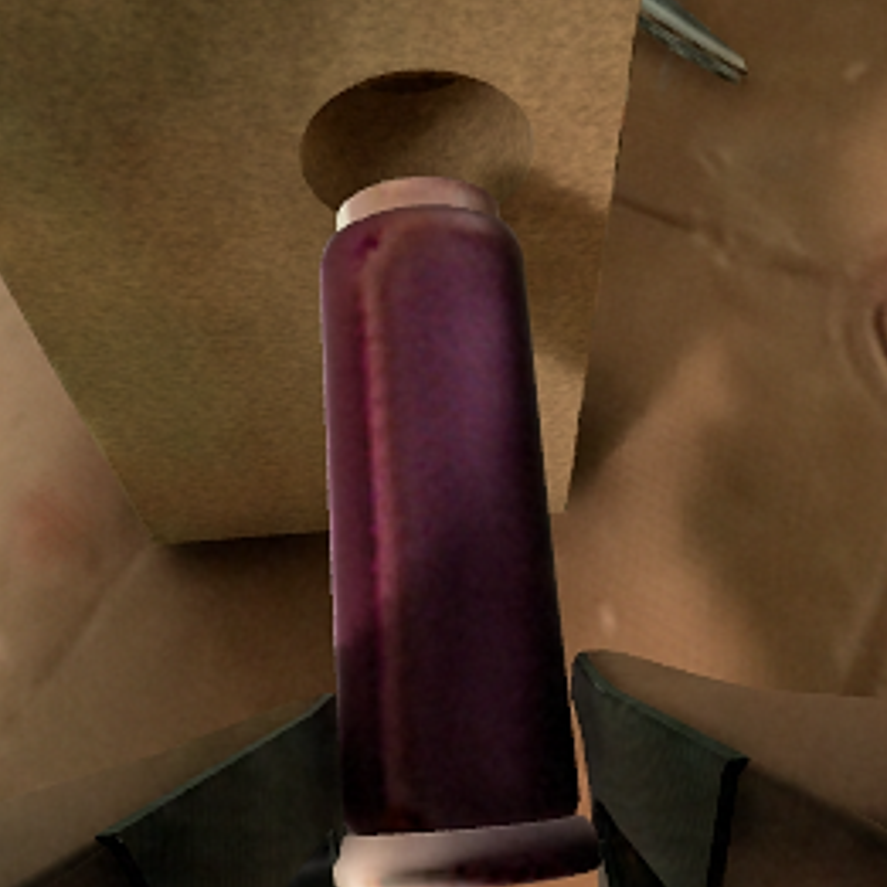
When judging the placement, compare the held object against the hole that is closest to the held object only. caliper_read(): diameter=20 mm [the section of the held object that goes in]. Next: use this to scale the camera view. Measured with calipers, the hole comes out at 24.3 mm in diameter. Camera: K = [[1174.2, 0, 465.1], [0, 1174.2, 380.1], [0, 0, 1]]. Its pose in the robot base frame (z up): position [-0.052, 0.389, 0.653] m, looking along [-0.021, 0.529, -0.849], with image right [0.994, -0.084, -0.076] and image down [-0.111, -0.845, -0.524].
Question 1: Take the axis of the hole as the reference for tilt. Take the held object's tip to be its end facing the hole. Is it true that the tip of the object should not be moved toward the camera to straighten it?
Yes
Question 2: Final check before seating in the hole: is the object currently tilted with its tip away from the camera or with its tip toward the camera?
It is tilted with its tip 14° toward the camera.
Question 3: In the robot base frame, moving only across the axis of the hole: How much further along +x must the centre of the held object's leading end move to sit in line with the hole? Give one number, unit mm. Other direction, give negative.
+0.4
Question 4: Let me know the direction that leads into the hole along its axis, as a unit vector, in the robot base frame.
[0.00, 1.00, 0.00]
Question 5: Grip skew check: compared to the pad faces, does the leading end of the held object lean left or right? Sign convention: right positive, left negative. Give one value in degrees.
+2
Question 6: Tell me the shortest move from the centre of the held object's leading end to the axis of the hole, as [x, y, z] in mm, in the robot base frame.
[0.4, 0.0, -0.4]
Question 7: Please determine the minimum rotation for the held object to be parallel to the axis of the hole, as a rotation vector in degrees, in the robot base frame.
[-14, 0, 1]
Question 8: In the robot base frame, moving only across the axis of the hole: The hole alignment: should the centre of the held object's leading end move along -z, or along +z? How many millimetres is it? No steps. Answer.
0.4 mm -z
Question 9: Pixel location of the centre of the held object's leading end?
(417, 212)
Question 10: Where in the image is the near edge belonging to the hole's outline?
(410, 68)
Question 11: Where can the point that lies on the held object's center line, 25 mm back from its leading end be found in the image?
(436, 455)
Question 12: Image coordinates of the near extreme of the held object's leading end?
(414, 174)
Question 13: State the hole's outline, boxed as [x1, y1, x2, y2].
[299, 69, 534, 232]
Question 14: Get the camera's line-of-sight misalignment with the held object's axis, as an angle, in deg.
64
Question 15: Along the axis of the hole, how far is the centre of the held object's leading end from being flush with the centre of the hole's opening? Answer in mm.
7.7 mm
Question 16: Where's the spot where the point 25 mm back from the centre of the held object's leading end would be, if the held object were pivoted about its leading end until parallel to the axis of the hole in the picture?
(435, 430)
